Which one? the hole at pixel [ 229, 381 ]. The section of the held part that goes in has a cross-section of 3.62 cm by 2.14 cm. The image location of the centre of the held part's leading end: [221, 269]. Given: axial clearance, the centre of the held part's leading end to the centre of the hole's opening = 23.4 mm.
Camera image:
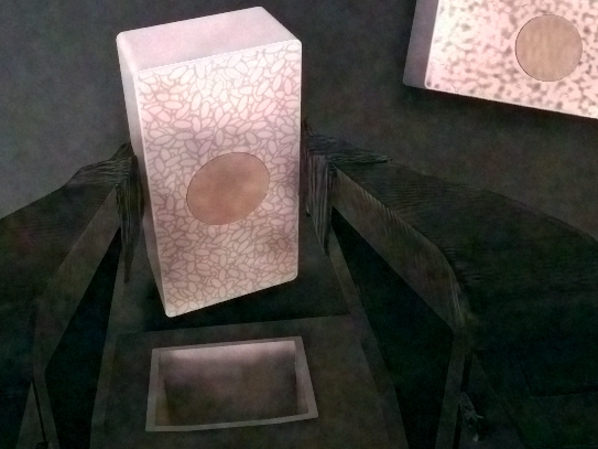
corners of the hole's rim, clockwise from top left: [159, 351], [294, 340], [309, 415], [154, 428]
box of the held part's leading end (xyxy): [148, 226, 298, 320]
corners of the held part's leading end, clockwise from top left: [148, 260], [267, 226], [298, 279], [167, 320]
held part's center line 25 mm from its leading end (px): [216, 197]
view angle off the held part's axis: 43°
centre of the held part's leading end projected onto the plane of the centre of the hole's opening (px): [227, 336]
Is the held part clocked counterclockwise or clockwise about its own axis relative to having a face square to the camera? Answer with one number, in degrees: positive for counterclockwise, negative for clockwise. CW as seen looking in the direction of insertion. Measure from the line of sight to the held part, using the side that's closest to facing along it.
16
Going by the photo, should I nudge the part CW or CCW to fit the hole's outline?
Nudge it 16° CW.
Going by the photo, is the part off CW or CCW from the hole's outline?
It's off 16° CCW.
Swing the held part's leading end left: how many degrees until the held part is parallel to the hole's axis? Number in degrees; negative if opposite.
-1
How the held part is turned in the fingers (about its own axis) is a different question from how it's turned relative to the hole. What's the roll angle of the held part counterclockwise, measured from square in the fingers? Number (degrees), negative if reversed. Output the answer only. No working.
15
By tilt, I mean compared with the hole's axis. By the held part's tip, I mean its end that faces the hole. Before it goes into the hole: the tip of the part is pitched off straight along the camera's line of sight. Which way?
Away from the lens
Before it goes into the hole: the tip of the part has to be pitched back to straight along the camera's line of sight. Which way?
Toward the lens
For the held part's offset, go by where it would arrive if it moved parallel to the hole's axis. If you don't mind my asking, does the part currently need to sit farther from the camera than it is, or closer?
closer
